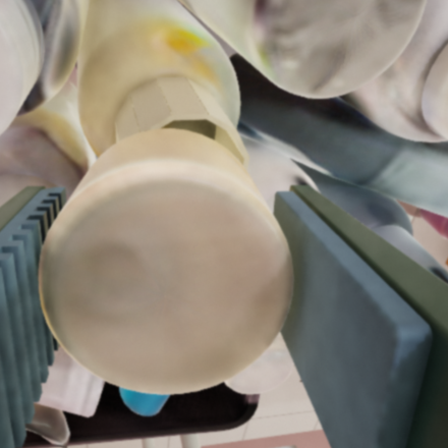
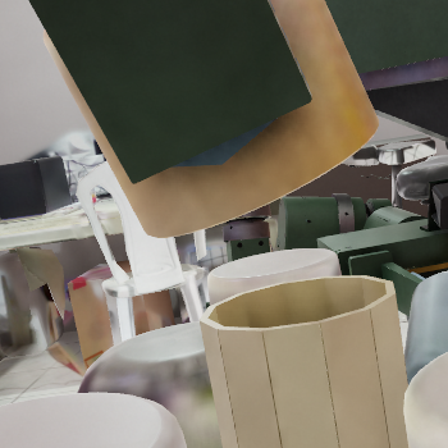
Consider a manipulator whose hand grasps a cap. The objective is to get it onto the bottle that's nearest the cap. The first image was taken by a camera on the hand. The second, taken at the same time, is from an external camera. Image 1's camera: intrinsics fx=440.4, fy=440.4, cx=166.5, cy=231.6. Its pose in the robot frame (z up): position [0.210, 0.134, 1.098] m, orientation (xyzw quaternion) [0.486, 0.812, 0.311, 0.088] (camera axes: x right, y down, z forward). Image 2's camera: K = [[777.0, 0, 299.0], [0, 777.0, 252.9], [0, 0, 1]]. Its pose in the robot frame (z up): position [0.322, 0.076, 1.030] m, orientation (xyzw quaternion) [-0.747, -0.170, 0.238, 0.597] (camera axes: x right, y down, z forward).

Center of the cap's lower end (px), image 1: (167, 221)
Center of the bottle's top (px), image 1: (186, 175)
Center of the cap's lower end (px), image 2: (261, 176)
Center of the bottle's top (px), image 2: (298, 300)
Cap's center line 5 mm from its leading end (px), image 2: (247, 147)
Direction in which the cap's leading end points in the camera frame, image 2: [0.41, 0.86, 0.30]
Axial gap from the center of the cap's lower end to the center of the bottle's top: 22.4 mm
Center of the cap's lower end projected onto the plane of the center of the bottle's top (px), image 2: (284, 314)
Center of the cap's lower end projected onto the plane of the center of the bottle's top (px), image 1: (153, 171)

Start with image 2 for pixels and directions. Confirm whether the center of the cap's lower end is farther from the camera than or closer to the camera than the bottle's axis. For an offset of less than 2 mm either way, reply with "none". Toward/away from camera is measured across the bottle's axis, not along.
Closer

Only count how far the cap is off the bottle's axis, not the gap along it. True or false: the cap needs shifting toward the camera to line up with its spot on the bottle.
False

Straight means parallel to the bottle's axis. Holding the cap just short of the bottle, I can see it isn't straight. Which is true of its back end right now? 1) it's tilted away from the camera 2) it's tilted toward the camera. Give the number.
2

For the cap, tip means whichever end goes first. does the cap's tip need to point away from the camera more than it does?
no

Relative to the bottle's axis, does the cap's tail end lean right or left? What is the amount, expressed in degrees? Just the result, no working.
16 degrees left

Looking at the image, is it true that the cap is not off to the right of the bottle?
Yes
